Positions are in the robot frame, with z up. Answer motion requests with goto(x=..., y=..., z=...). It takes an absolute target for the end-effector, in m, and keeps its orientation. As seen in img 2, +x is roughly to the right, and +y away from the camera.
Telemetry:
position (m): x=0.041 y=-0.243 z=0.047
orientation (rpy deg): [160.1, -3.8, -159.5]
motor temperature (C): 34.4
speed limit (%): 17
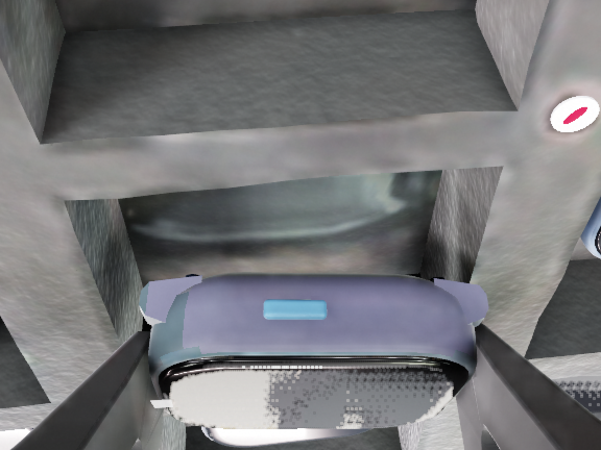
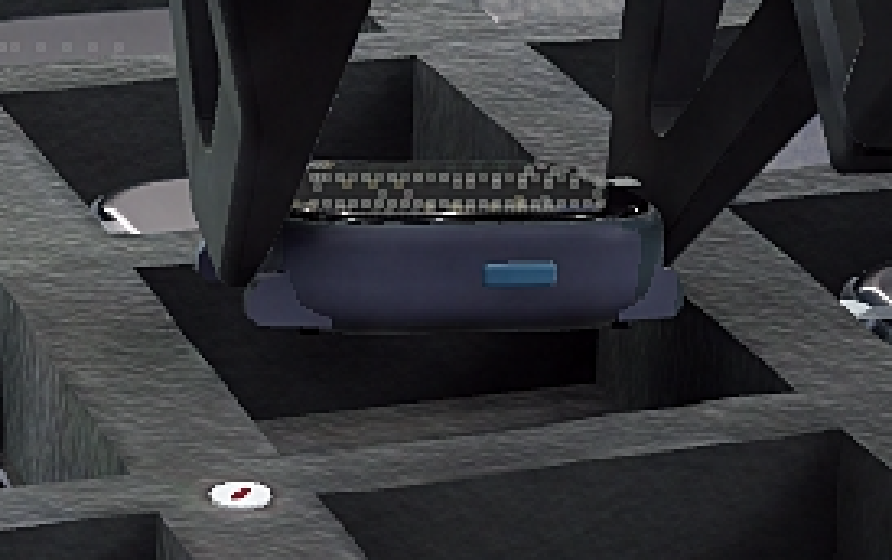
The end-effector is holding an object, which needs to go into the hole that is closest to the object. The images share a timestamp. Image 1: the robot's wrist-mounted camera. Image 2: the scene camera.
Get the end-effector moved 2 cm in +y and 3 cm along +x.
goto(x=0.071, y=-0.223, z=0.047)
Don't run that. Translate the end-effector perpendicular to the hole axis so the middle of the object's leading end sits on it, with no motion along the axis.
goto(x=0.043, y=-0.241, z=0.047)
